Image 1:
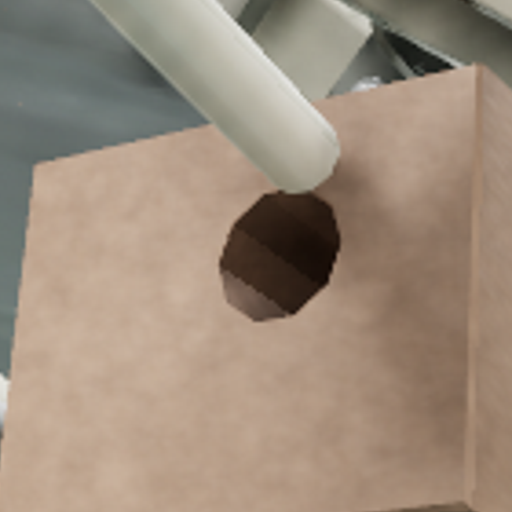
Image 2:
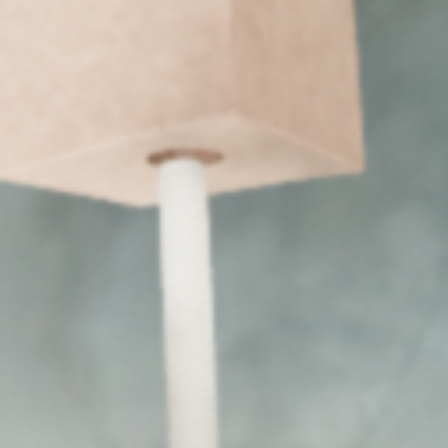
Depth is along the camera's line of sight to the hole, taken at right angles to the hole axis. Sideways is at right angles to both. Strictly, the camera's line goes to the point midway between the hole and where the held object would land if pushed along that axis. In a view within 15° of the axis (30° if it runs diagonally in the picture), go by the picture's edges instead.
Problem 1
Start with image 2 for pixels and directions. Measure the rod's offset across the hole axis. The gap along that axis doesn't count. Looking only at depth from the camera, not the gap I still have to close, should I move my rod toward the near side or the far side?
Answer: Toward the far side.

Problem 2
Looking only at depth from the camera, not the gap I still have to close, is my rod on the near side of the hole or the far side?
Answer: It's on the near side.

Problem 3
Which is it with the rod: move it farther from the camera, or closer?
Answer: Move it farther from the camera, 6.0 mm.

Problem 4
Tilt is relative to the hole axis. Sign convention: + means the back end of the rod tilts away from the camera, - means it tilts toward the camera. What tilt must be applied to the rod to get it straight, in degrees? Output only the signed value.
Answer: +5

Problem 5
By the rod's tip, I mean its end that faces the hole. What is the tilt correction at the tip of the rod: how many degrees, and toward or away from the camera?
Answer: 5° toward the camera
